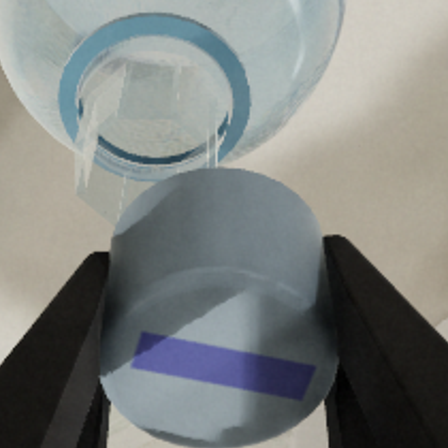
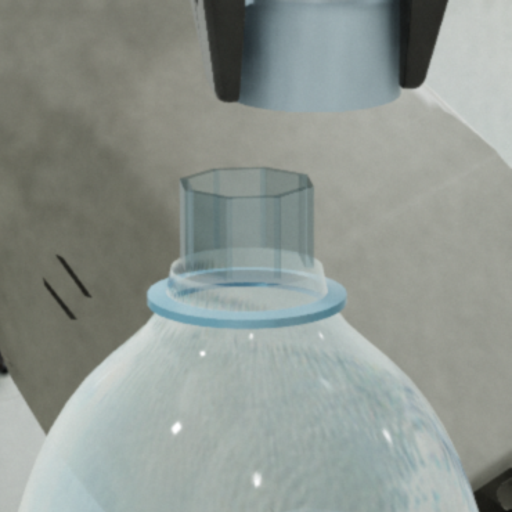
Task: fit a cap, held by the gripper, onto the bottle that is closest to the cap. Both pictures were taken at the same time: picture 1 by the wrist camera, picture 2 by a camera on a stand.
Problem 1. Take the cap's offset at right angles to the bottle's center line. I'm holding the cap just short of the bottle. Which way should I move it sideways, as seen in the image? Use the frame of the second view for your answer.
Left.
